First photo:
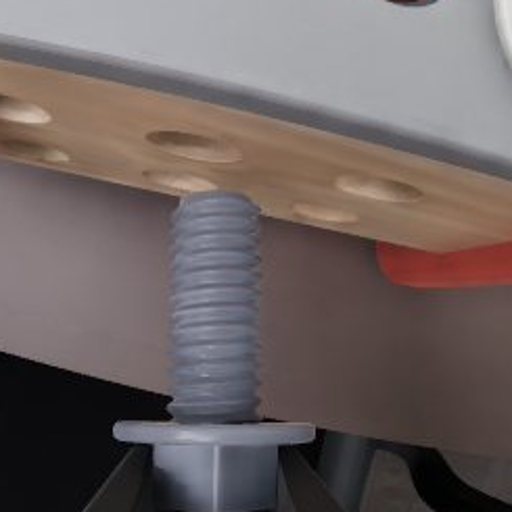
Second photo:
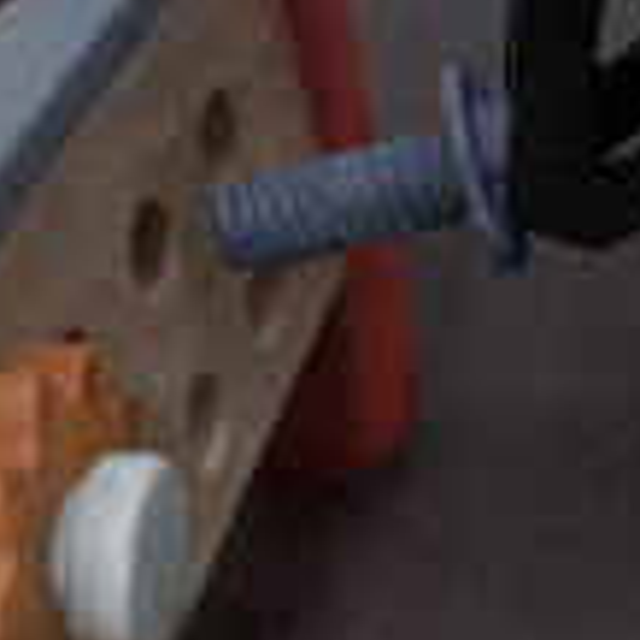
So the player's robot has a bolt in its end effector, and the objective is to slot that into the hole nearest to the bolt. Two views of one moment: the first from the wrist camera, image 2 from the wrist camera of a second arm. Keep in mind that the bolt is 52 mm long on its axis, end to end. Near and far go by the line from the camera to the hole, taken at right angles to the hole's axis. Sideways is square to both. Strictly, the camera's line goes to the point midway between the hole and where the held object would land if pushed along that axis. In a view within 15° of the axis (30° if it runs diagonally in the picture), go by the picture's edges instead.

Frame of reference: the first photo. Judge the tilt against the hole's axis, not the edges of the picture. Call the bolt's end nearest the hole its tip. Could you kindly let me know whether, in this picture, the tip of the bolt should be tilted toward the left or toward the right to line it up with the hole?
The tip should be tilted toward the right.
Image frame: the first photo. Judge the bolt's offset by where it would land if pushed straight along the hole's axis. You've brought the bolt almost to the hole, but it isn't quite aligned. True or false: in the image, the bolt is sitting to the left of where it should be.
False
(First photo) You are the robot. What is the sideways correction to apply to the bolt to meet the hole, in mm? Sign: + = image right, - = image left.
-6.4 mm
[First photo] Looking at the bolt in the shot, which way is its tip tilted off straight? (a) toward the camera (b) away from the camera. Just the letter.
b
